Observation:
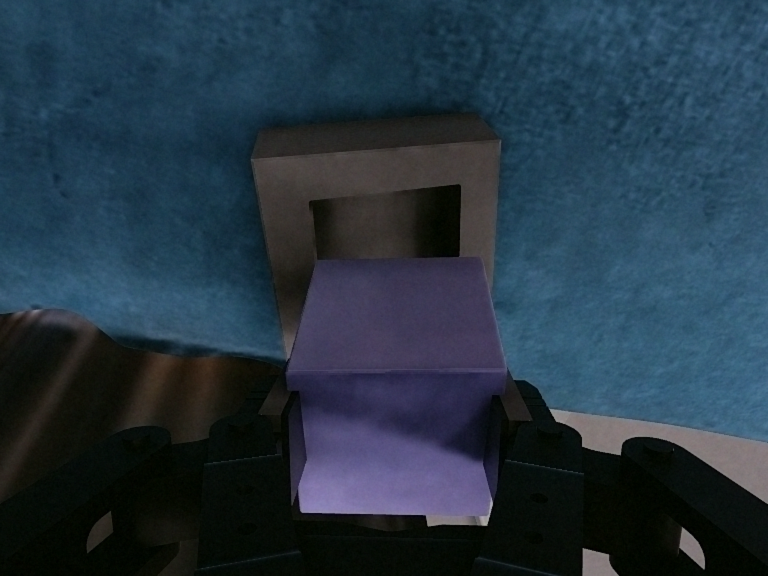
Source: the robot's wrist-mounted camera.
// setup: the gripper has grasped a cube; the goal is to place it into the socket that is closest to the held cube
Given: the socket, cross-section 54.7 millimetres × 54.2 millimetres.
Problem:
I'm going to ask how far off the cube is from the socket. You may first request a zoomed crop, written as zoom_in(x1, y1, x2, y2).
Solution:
zoom_in(230, 126, 680, 576)
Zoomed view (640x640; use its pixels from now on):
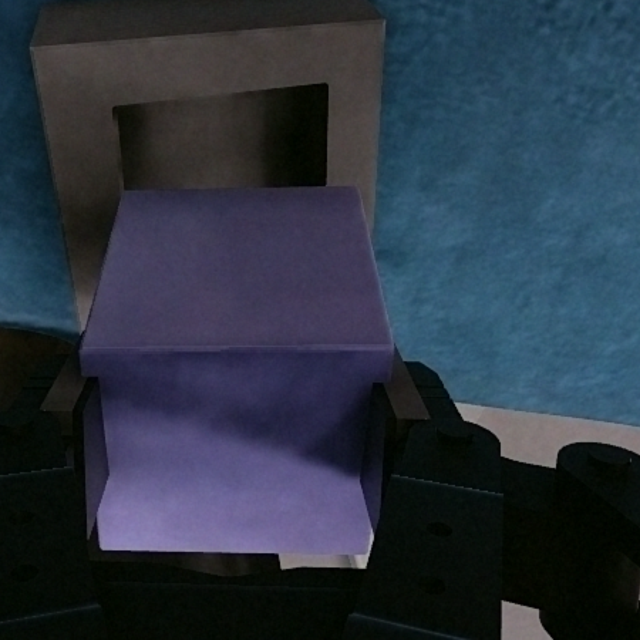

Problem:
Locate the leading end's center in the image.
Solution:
(237, 283)

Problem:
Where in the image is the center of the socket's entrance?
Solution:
(223, 191)

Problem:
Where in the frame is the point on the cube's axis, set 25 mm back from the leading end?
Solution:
(235, 356)

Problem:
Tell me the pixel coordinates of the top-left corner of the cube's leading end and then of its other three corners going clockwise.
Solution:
(116, 184), (359, 185), (343, 370), (134, 367)

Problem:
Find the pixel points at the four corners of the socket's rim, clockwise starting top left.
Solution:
(105, 102), (328, 83), (324, 268), (129, 287)

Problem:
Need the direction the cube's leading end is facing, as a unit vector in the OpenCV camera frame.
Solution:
[0.04, -0.53, 0.84]

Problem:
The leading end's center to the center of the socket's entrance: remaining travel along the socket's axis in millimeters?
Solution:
33 mm

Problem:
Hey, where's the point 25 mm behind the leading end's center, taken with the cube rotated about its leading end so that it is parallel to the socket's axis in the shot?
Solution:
(252, 354)

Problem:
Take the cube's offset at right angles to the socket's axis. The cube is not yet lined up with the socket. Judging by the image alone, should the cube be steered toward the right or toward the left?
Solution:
Toward the right

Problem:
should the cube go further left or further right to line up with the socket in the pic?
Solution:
further right

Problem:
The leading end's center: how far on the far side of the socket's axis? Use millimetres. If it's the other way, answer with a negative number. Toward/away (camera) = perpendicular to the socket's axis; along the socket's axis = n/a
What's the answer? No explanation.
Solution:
6

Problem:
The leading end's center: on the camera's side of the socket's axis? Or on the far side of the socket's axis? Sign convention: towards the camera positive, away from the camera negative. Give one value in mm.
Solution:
-6

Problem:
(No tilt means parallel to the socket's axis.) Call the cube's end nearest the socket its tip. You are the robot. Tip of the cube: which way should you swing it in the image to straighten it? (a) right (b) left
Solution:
b

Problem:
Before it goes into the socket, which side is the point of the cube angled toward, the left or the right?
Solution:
It's angled toward the right.

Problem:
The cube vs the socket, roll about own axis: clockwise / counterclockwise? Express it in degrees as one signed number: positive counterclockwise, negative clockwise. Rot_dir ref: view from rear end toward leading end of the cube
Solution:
-2

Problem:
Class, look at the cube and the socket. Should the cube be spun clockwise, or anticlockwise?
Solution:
anticlockwise

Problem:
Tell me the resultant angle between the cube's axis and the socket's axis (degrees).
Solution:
8
